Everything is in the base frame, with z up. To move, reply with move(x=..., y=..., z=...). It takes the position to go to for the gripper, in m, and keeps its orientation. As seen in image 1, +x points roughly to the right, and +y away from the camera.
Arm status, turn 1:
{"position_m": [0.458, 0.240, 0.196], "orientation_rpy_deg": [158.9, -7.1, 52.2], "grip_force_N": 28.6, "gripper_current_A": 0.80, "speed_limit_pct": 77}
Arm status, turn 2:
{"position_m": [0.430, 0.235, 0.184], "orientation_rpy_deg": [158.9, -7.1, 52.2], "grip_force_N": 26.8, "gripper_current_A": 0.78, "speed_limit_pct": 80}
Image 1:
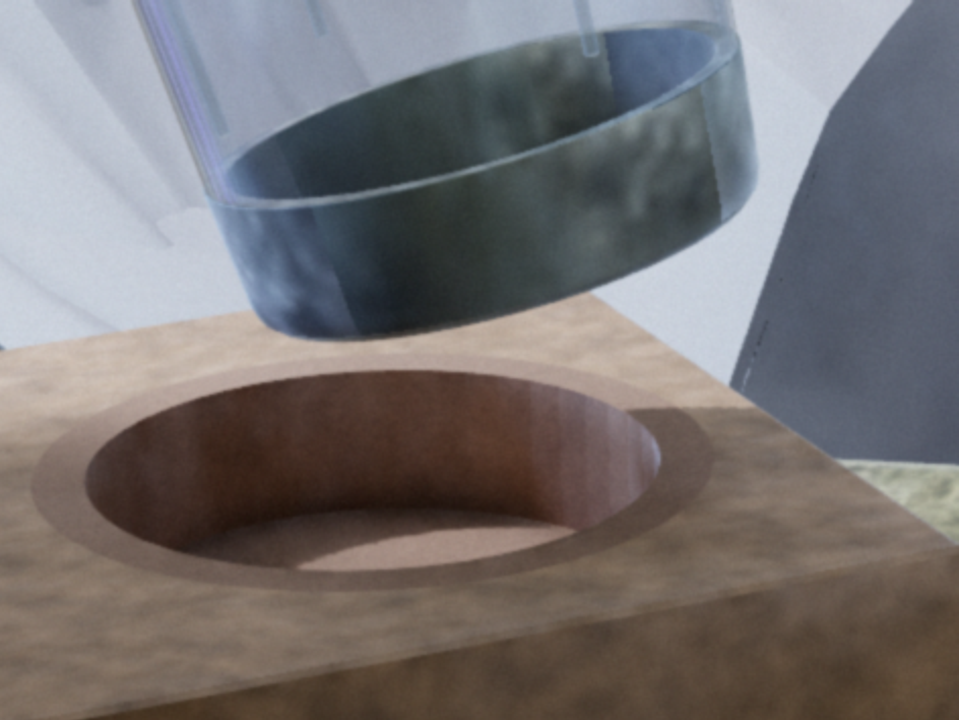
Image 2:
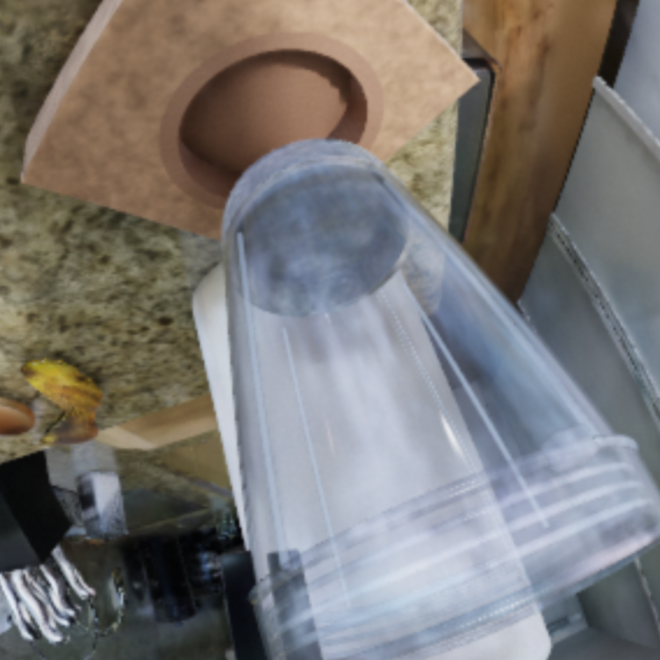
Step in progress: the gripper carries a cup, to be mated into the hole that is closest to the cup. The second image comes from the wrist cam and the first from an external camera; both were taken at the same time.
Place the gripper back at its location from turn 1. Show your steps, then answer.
Now at [0.430, 0.235, 0.184]
Move by [0.028, 0.005, 0.012]
x: 0.430 + 0.028 = 0.458
y: 0.235 + 0.005 = 0.240
z: 0.184 + 0.012 = 0.196
So: move(x=0.458, y=0.240, z=0.196)
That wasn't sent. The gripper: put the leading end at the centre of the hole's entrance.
move(x=0.410, y=0.241, z=0.153)
